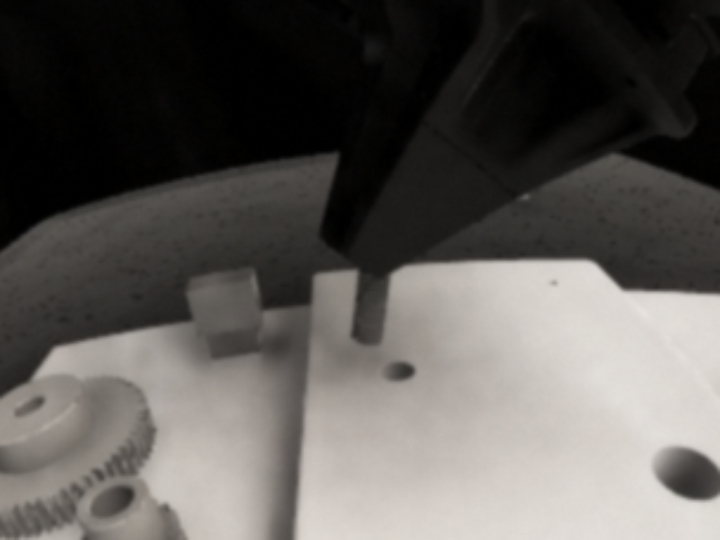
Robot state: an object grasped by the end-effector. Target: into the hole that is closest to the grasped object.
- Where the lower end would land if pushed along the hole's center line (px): [368, 365]
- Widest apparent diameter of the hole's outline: 35 px
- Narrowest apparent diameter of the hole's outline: 18 px
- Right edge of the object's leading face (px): [382, 341]
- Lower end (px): [366, 339]
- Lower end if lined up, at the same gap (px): [395, 344]
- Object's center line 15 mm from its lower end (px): [373, 282]
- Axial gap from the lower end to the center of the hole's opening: 0.7 cm
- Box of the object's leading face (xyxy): [350, 333, 382, 345]
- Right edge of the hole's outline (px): [414, 369]
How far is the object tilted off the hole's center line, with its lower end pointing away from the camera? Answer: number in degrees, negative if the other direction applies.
-6
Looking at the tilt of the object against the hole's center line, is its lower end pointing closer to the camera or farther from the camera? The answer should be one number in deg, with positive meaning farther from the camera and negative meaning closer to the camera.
-6
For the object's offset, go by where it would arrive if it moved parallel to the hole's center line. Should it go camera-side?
Yes.
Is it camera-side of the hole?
No.
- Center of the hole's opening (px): [396, 370]
